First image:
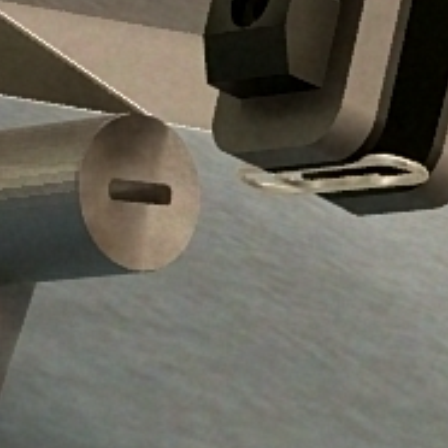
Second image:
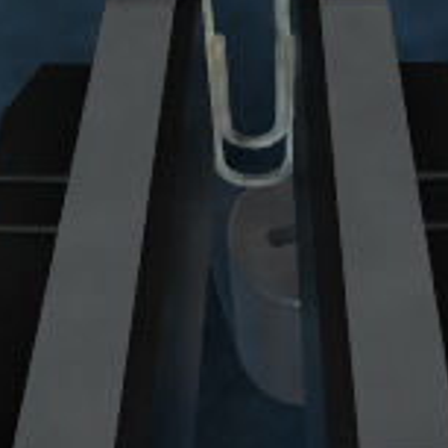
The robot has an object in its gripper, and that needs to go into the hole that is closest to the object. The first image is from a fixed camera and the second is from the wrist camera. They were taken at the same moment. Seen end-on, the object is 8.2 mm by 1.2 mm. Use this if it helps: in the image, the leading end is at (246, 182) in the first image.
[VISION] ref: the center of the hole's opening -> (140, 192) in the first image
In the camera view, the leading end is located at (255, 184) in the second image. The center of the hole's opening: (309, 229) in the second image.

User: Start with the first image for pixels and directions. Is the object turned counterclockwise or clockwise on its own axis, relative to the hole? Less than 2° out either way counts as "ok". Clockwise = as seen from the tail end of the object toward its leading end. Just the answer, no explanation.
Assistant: clockwise

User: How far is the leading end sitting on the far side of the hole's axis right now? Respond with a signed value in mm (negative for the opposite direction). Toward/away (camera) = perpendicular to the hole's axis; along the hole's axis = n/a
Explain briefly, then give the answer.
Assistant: The first image: leading end at (246, 182), hole at (140, 192)
The second image: leading end at (255, 184), hole at (309, 229)
Let g be the gap along the axis, d the offset away from the first image's camera, and s the offset downward in the first image
s ≈ 0.2 mm
In the first image it looks 12.2 mm out along the axis: 0.65 g + 0.76 d = 12.2
In the second image it looks 4.2 mm out along the axis: 0.55 g - 0.4 d + 0.73 s = 4.2
Solving: g = 11.7 mm, d = 6.0 mm
So: 6.0
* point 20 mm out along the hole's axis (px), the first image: (255, 179)
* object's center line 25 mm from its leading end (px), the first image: (393, 167)
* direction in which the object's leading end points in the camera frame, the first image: [-0.69, 0.09, 0.72]
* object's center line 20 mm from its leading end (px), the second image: (250, 34)
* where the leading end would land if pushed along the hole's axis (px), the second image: (259, 248)
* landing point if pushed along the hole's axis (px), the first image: (180, 189)
